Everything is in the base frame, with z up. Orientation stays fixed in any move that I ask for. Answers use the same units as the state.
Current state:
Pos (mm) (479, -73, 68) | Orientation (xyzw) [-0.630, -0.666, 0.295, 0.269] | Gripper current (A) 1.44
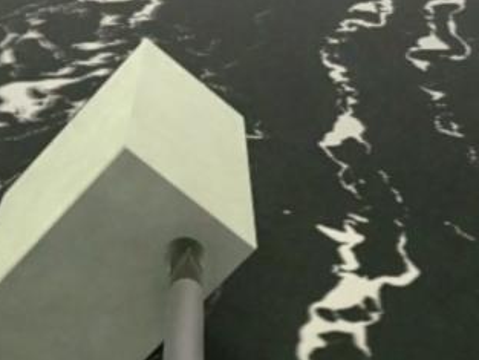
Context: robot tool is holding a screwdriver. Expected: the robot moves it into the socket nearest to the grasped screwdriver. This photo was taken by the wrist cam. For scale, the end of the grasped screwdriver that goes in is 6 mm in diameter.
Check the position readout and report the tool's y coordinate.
-73

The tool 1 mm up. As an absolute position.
(479, -73, 69)
